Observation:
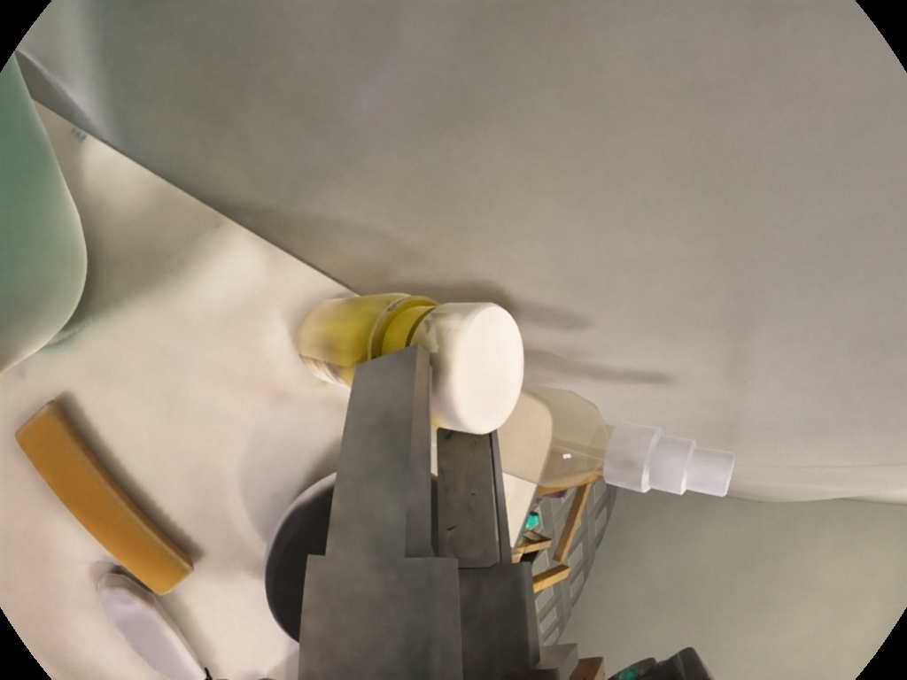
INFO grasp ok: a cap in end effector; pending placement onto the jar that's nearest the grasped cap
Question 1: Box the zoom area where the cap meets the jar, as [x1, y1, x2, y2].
[300, 220, 530, 450]
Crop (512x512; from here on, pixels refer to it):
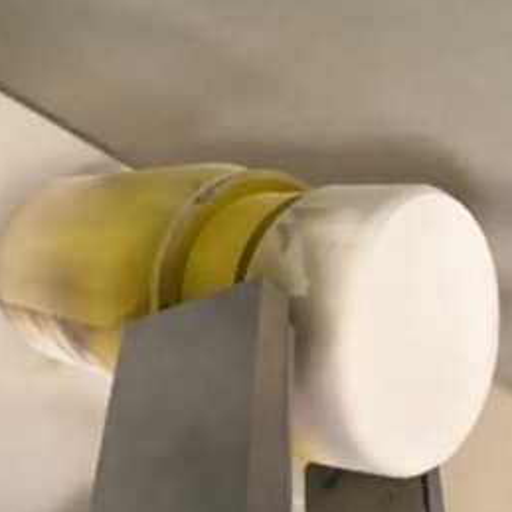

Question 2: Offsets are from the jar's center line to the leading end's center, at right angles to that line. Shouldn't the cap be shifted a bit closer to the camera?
No

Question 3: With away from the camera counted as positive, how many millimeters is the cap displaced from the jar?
-2 mm

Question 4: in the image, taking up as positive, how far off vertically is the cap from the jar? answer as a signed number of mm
-3 mm

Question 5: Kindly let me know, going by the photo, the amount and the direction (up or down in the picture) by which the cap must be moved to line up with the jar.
Up, 3 mm

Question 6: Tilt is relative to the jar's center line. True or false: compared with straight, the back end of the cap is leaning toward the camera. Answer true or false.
false

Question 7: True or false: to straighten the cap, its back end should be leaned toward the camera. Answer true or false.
true
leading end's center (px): (331, 324)
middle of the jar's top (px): (319, 299)
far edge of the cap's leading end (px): (406, 334)
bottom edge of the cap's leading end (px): (317, 460)
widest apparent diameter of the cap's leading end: 275 px
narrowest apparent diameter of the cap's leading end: 173 px
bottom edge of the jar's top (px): (304, 405)
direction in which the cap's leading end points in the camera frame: [-0.79, -0.02, 0.62]
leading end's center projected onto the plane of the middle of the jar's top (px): (301, 319)
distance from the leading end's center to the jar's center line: 0.4 cm
